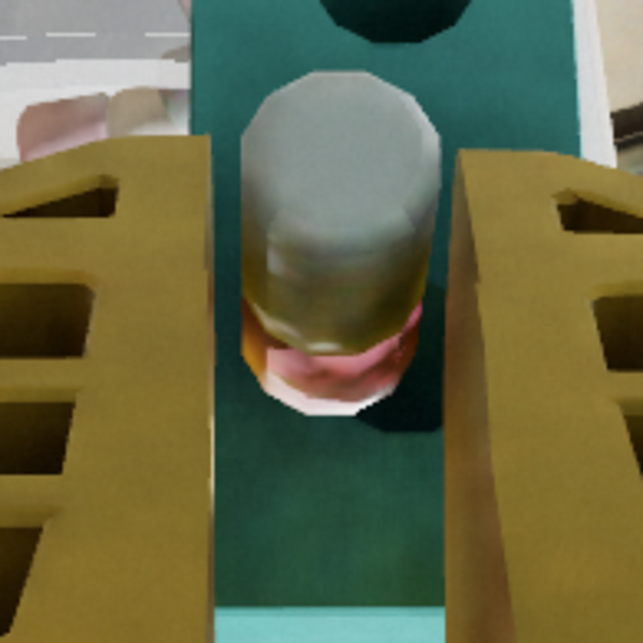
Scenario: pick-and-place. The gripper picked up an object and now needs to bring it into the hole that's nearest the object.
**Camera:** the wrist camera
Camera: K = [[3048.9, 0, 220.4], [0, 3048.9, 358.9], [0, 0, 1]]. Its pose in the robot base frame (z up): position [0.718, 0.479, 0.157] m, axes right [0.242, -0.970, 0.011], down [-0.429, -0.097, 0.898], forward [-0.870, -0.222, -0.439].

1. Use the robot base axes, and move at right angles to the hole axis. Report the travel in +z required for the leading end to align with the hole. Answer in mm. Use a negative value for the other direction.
-4.1
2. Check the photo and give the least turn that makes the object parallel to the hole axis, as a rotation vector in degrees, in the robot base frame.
[-2, 6, 0]
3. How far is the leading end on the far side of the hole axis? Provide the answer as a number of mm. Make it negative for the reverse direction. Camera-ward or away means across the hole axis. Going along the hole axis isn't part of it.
-4.5
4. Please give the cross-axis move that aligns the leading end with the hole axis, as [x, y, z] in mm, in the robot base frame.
[1.1, -4.1, -4.1]
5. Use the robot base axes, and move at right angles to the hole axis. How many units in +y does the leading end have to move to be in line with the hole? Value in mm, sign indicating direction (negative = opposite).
-4.1
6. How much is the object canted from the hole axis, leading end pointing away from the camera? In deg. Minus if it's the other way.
6.6
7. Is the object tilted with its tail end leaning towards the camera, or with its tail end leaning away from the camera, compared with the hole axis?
towards
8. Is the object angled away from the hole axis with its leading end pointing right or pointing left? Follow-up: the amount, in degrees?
left, 0.5°
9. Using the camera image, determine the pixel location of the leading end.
(328, 340)
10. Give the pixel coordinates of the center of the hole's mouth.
(405, 356)
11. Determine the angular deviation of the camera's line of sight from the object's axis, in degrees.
19.9°
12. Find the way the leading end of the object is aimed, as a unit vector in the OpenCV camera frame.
[0.01, 0.33, 0.94]
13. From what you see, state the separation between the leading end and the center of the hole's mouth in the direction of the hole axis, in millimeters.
10.1 mm
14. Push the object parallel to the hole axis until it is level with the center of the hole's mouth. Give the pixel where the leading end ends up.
(323, 429)
